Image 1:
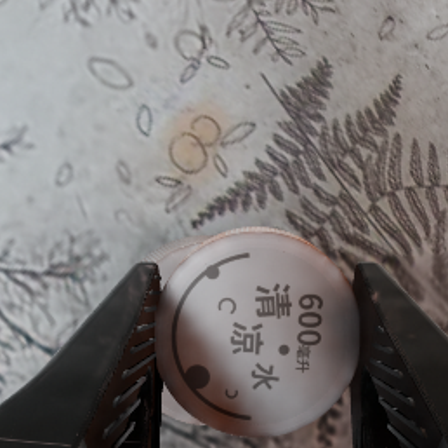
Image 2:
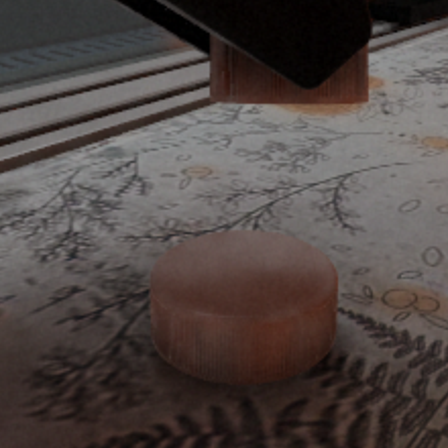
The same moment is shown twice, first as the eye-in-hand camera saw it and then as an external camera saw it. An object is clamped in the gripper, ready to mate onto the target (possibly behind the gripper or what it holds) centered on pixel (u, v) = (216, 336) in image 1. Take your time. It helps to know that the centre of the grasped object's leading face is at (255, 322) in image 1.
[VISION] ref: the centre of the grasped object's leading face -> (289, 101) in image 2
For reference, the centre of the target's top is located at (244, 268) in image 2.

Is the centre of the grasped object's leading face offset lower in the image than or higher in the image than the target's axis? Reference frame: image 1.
higher
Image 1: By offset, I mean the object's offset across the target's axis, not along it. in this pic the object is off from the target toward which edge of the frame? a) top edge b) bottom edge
a
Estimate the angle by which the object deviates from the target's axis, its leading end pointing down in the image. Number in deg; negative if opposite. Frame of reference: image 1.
+2
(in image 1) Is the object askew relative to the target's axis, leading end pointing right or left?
right
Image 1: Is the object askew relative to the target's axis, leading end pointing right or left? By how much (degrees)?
right, 14 degrees
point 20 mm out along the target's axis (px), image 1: (240, 358)
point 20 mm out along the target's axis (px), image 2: (244, 177)
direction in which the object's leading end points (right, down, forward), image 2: [0.00, 0.96, 0.27]
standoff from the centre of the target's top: 34 mm
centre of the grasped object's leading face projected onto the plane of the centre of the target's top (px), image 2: (284, 262)
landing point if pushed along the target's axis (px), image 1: (210, 293)
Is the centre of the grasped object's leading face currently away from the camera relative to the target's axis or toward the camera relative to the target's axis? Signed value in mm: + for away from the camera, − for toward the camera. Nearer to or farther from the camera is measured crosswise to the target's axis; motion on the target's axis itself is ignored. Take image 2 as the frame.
+3
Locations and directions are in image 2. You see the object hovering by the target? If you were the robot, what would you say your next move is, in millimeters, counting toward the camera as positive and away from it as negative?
+3 mm
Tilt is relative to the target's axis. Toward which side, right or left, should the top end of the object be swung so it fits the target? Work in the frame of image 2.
right
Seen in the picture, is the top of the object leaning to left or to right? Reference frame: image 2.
left
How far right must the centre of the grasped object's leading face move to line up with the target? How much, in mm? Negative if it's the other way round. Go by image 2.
-8
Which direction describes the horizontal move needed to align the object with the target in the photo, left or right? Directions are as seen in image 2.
Left
